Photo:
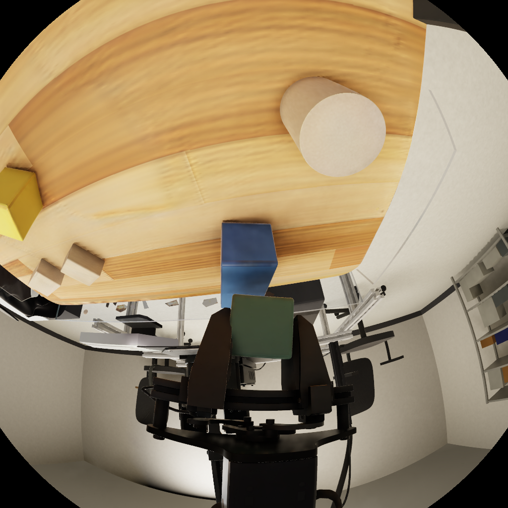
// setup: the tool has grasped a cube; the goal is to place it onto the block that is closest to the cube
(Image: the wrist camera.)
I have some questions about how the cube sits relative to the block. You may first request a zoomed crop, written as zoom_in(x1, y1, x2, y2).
zoom_in(150, 180, 370, 400)
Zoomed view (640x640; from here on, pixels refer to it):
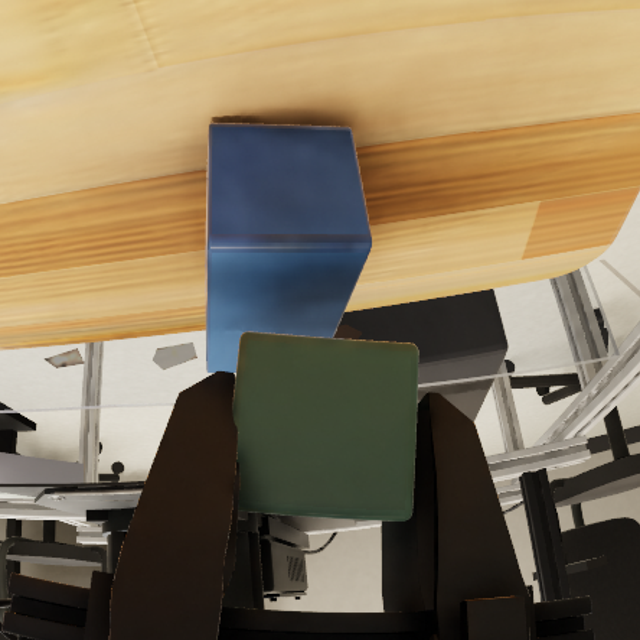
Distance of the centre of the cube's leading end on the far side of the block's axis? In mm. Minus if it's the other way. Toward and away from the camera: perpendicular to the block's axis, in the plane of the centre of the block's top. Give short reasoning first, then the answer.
Leading end at (325, 353), block at (274, 323)
Gap along the axis ≈ 11.9 mm
Pushed straight on, it lands at (319, 298)
Its miss has a component of 20.8 px to the near side
Scale that way ≈ 2.17 px/mm
Offset = 20.8 / 2.17 = 9.6 mm
So: -9.6
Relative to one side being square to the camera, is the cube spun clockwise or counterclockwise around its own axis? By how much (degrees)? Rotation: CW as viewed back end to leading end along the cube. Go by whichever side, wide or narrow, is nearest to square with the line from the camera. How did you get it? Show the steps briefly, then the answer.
Across its leading end, its midline runs from (245, 347) to (405, 358)
Square to the camera, that would run from (246, 348) to (405, 358)
So it's rolled about 2° clockwise
So: 2° clockwise
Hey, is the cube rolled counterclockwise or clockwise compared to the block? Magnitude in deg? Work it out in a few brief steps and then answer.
Across its leading end, its midline runs from (245, 347) to (405, 358)
Matched to the block, that would run from (245, 345) to (402, 360)
So it's rolled about 7° counterclockwise
So: 7° counterclockwise
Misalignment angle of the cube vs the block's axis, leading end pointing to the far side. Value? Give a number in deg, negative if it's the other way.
-10
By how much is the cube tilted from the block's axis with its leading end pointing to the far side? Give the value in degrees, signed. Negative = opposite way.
-10
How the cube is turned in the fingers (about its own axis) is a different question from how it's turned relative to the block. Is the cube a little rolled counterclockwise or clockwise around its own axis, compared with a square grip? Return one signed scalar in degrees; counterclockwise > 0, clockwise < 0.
7
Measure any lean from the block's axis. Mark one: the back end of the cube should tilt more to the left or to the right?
right
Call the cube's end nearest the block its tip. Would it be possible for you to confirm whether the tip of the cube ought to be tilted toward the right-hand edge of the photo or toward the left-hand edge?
It ought to be tilted toward the left-hand edge.
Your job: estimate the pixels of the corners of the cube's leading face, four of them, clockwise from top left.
(239, 328), (420, 341), (392, 372), (250, 362)
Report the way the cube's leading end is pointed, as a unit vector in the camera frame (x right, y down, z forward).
[0.08, -0.90, 0.42]
